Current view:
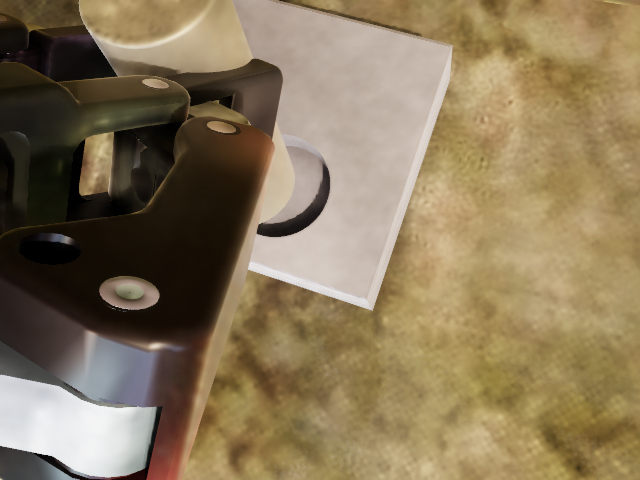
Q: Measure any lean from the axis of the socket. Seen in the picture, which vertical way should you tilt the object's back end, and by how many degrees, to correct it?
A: Down, 12°
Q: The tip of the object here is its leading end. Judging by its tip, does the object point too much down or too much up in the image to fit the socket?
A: down
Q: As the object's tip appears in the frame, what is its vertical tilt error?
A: Tip tilted down
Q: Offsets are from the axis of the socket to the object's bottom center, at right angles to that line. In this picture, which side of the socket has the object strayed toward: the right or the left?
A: It has strayed toward the left.
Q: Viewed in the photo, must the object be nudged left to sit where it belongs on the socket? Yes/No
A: No
